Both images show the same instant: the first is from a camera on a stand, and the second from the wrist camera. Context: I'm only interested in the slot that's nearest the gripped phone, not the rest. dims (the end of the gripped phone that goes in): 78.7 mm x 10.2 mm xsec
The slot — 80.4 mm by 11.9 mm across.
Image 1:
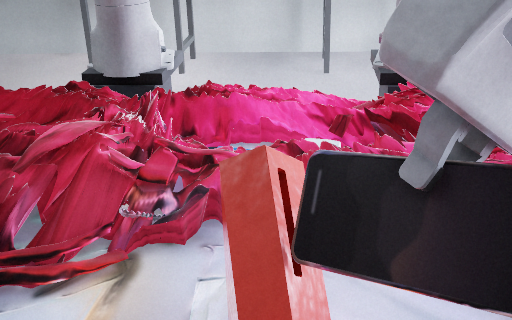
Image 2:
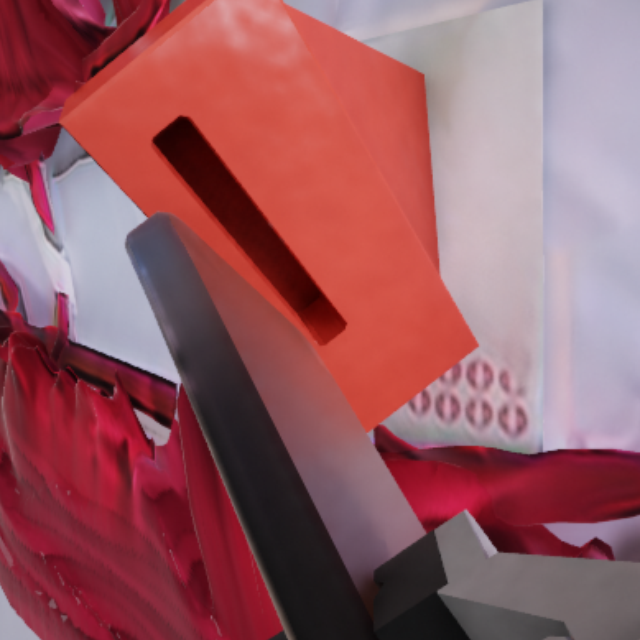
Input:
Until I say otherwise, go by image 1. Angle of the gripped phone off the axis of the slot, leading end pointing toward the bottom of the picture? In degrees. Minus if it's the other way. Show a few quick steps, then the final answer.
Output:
Leading end at (302, 205)
50 mm back along its center line: (366, 216)
If it were straight, that would be at (368, 185)
The difference has a component of 29.3 px toward the bottom of the picture
At about 1.58 px/mm, that's 29.3 / 1.58 = 18.5 mm
Its back end leans asin(18.5 / 50) = 22° that way, so its leading end points toward the top of the picture
So: -22
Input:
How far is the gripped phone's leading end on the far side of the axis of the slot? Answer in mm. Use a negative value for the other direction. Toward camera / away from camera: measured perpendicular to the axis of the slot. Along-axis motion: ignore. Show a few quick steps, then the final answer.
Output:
Image 1: leading end at (302, 205), slot at (289, 220)
Image 2: leading end at (232, 292), slot at (263, 248)
Let g be the gap along the axis, d the offset away from image 1's camera, and s the offset downward in image 1
s ≈ -7.8 mm
In image 1 it looks 11.2 mm out along the axis: 0.89 g + 0.46 d = 11.2
In image 2 it looks -12.7 mm across the axis (right is positive): 0.95 d + 0.31 s = -12.7
Solving: g = 18.2 mm, d = -10.8 mm
So: -10.8
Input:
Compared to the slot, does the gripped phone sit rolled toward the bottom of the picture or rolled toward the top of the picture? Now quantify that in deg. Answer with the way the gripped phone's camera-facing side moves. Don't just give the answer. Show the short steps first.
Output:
Across its leading end, its midline runs from (292, 254) to (311, 157)
Matched to the slot, that would run from (292, 253) to (311, 157)
So it's rolled about 1° toward the bottom of the picture
So: 1 degree down
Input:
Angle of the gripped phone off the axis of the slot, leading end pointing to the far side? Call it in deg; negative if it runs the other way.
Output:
11
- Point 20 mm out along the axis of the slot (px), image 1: (313, 213)
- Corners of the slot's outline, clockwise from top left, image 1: (277, 166), (285, 170), (302, 277), (294, 276)
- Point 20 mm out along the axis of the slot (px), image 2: (283, 275)
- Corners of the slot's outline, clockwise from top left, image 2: (146, 142), (185, 110), (349, 325), (320, 348)
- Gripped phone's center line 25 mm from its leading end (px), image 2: (275, 368)
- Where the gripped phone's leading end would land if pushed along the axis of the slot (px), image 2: (218, 265)
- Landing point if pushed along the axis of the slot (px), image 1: (279, 212)
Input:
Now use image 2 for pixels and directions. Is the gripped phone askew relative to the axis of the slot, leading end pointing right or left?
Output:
Left
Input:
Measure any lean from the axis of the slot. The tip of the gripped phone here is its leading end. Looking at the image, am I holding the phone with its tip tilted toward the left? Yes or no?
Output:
Yes
